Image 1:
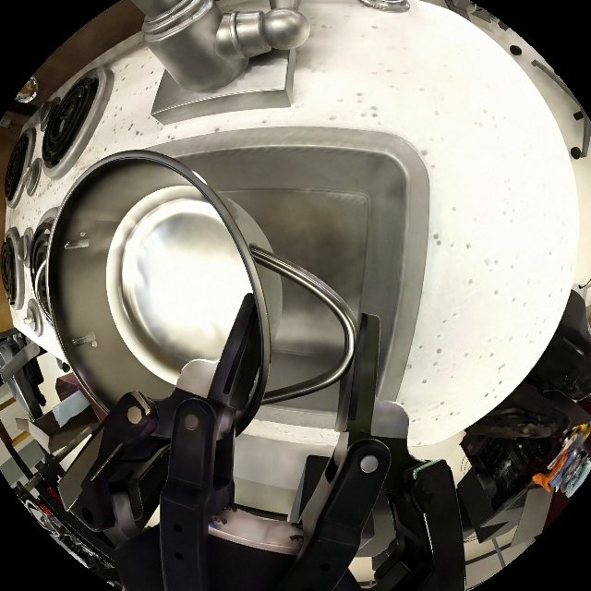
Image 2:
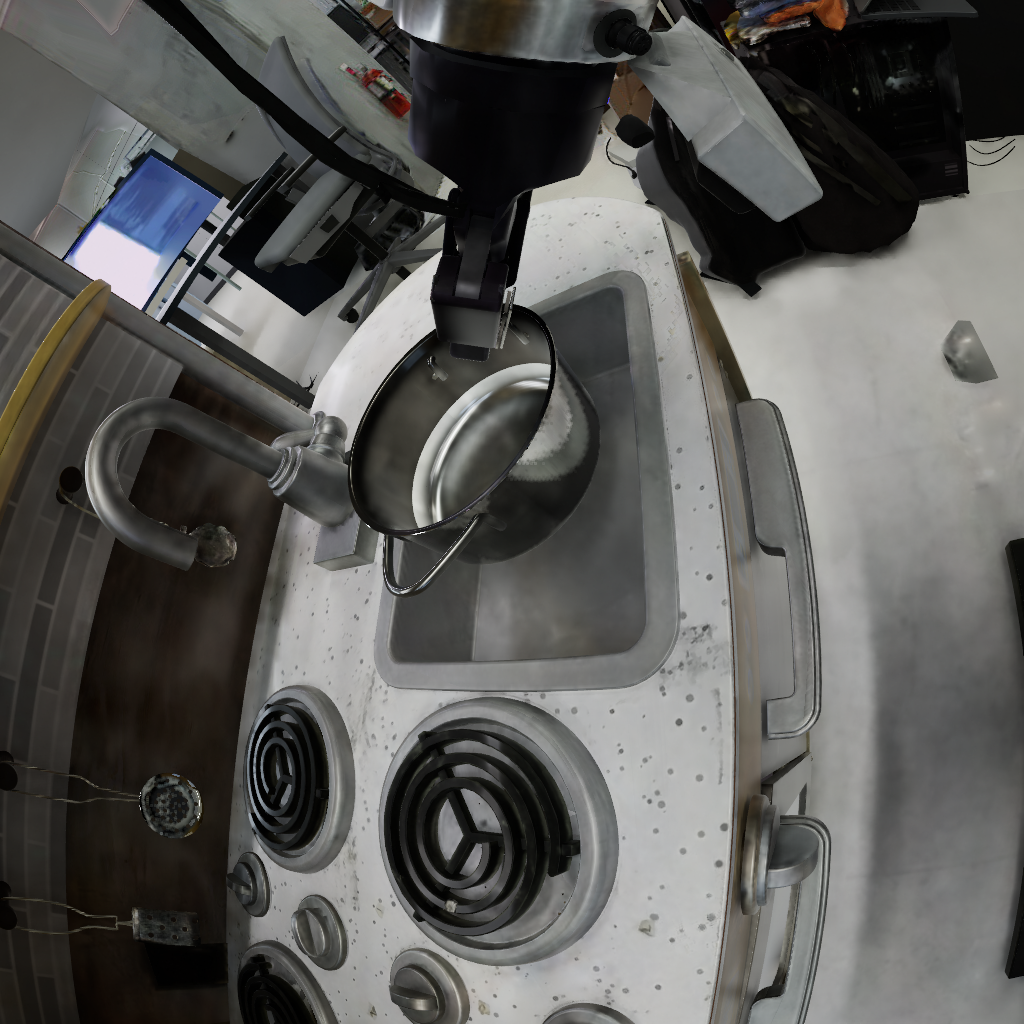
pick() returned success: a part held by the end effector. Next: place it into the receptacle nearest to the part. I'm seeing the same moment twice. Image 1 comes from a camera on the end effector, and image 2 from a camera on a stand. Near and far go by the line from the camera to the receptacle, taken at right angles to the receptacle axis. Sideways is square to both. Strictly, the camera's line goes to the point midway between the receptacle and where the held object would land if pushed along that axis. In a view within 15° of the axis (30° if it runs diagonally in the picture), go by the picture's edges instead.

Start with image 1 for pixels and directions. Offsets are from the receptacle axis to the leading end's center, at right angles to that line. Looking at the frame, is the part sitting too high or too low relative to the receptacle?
Too low
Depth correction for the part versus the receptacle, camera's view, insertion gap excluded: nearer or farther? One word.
nearer
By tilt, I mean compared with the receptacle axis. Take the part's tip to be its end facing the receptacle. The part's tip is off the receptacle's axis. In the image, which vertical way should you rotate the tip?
Down
